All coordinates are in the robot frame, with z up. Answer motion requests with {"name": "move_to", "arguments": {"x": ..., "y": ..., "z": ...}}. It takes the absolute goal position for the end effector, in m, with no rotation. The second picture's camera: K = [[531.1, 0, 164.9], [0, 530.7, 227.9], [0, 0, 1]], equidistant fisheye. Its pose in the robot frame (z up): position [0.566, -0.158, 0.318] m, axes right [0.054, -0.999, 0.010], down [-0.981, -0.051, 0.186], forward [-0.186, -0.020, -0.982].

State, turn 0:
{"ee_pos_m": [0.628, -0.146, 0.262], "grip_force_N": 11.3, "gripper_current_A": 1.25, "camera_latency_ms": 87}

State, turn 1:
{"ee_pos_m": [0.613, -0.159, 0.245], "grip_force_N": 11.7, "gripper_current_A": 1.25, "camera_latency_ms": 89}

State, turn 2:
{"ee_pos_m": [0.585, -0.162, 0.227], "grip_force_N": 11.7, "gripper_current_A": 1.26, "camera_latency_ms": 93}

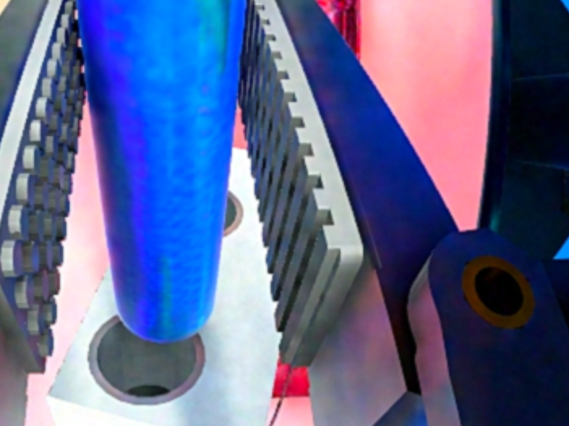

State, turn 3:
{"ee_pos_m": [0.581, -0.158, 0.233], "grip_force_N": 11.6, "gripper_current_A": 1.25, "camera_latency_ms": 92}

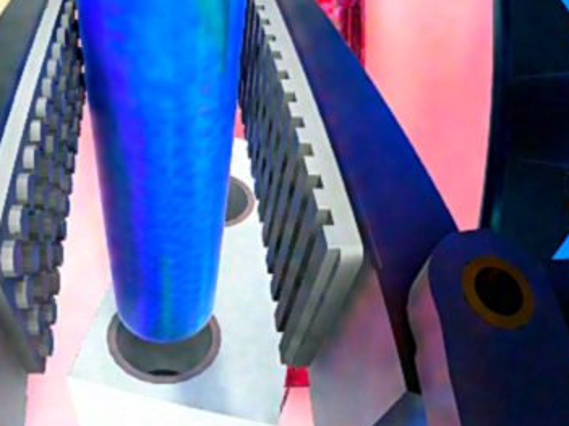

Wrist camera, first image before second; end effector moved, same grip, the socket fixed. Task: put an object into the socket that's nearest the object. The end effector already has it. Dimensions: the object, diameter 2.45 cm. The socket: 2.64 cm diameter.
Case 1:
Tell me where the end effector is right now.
[0.581, -0.158, 0.233]

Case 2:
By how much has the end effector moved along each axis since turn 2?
[-0.004, 0.004, 0.006]
